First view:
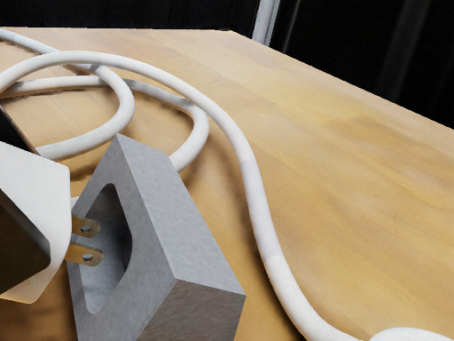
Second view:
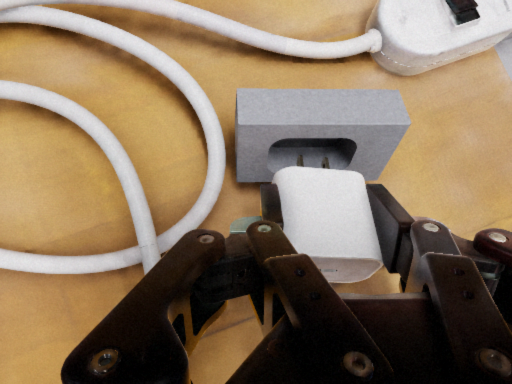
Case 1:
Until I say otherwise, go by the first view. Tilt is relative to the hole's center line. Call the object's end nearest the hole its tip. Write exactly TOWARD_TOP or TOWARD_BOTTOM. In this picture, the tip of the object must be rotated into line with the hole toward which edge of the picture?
TOWARD_TOP
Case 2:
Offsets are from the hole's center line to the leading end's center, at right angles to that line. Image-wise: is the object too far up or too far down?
Too far down
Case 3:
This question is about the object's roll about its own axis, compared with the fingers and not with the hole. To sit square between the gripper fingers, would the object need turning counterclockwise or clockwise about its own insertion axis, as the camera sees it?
Counterclockwise
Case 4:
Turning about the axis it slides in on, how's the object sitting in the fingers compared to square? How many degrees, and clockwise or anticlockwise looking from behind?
8 degrees clockwise
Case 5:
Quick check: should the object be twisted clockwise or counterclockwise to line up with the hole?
counterclockwise
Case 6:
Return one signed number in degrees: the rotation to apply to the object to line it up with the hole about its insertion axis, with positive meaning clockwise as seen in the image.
-6
